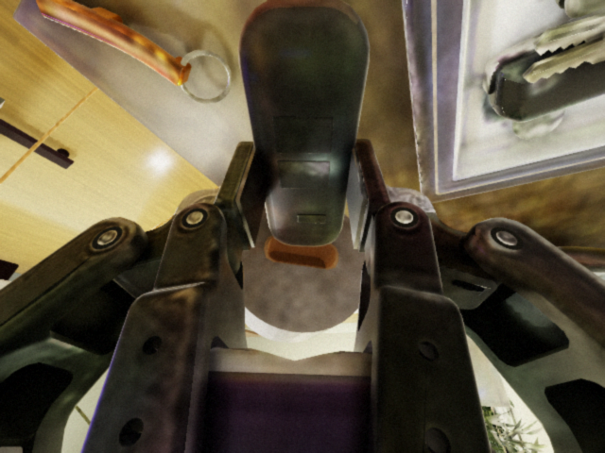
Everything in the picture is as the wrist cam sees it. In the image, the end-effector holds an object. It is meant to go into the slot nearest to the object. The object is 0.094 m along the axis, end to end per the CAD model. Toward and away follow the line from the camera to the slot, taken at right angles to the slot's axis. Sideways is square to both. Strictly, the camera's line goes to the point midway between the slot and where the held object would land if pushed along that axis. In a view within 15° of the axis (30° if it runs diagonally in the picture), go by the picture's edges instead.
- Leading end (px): (305, 241)
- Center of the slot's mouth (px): (302, 251)
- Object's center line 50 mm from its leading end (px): (304, 158)
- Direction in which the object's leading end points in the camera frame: [0.02, 0.67, 0.74]
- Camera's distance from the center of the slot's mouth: 13.2 cm
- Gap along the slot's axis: 8.3 mm
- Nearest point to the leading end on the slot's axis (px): (305, 245)
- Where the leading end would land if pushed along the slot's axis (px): (302, 247)
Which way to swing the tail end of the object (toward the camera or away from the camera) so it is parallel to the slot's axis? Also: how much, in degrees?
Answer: Toward, 5 degrees
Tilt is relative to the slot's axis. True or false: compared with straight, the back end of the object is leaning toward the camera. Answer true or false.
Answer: false
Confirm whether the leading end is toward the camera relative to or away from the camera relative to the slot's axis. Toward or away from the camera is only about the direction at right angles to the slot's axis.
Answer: Away
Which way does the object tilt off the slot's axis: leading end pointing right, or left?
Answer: Right
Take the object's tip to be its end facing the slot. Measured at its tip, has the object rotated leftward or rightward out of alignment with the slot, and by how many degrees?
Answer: Rightward, 16°
